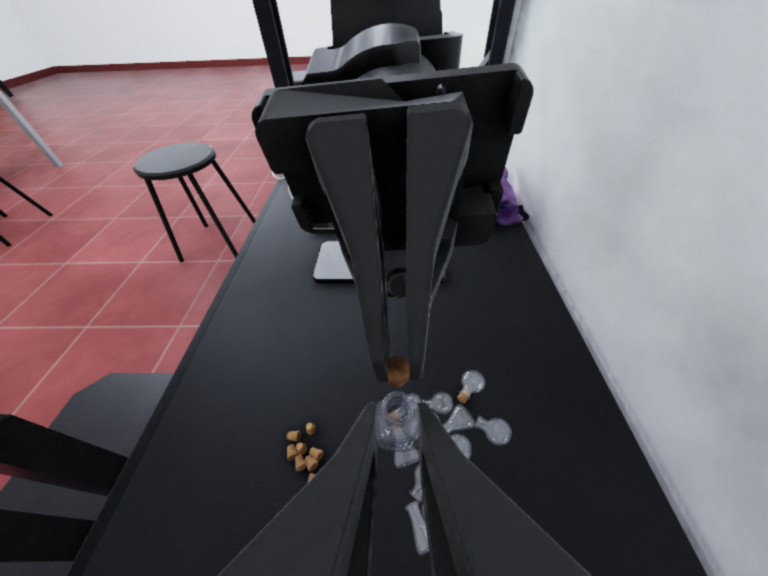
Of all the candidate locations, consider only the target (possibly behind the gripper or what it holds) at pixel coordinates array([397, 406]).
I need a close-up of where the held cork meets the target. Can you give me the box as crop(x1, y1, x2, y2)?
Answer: crop(350, 350, 460, 460)
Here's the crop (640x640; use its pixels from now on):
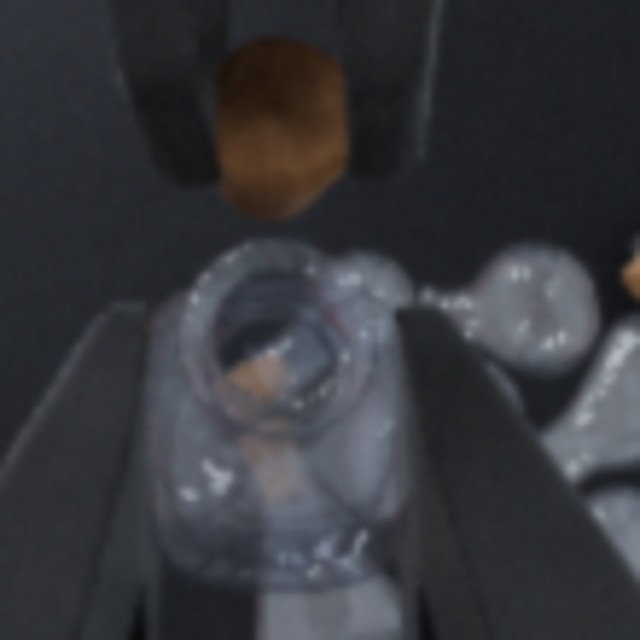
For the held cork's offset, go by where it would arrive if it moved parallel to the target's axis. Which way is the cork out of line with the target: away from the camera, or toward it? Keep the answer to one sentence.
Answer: It is out of line away from the camera.
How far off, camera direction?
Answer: 6.5 mm too far from the camera.
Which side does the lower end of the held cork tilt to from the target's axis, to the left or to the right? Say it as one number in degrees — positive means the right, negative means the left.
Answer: -7
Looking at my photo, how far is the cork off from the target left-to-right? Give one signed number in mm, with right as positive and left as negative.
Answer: -0.7 mm
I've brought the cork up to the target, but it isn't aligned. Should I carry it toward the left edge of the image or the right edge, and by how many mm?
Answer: The right edge, 0.7 mm
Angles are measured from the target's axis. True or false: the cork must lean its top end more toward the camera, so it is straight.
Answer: False
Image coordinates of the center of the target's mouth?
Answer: (277, 328)
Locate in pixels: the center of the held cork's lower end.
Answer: (264, 176)
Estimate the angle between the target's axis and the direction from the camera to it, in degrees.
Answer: 21°
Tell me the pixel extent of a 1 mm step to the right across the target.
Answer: 19.1
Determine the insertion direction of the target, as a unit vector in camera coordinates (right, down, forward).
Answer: [0.03, 0.68, 0.74]
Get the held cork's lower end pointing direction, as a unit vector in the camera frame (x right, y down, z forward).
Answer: [-0.09, 0.61, 0.79]
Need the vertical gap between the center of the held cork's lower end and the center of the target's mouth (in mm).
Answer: 4.0 mm
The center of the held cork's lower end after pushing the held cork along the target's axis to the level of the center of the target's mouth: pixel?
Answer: (264, 208)
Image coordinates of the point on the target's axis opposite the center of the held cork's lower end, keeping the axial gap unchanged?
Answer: (277, 298)
